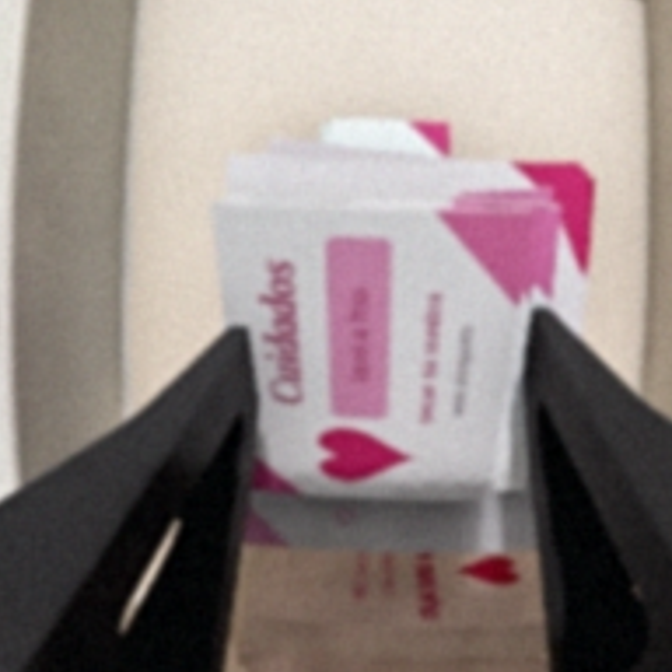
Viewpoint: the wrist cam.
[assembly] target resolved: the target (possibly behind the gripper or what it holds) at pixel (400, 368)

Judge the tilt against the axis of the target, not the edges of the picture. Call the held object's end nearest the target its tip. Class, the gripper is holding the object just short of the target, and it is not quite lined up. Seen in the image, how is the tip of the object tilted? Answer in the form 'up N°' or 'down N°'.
up 30°
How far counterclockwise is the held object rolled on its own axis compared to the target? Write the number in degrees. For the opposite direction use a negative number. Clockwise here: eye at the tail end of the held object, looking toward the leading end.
0
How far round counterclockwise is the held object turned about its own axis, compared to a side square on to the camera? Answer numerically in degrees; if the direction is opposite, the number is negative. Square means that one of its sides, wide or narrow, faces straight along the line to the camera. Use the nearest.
-1
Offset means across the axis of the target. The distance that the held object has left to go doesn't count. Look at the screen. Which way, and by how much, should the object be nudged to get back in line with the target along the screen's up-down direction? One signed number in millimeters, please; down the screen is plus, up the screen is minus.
+5.7 mm
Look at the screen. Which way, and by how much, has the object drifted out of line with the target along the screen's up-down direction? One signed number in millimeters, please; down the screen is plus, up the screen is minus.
-5.7 mm
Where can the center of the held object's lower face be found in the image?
[408, 366]
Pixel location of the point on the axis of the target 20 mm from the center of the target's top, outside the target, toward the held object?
[401, 396]
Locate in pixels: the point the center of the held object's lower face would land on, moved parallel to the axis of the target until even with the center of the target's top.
[405, 340]
